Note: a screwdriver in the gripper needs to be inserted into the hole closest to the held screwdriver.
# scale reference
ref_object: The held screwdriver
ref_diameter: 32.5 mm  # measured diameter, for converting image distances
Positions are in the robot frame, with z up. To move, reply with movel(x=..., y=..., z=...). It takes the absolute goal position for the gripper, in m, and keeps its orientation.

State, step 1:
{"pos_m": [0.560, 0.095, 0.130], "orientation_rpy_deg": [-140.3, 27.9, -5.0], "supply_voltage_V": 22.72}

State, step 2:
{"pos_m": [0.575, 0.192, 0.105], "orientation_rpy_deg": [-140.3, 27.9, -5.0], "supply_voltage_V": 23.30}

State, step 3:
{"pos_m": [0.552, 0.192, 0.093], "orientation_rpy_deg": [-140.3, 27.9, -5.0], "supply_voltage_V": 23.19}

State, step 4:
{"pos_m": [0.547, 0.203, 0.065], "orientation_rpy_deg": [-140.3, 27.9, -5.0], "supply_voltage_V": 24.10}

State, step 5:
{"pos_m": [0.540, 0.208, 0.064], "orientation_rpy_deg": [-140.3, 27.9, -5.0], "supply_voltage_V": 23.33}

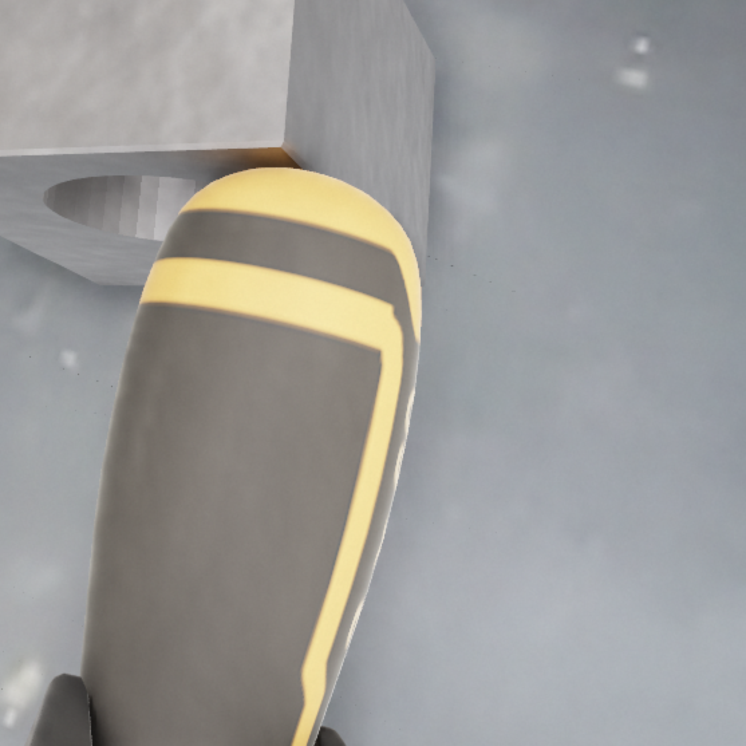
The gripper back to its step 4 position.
movel(x=0.547, y=0.203, z=0.065)
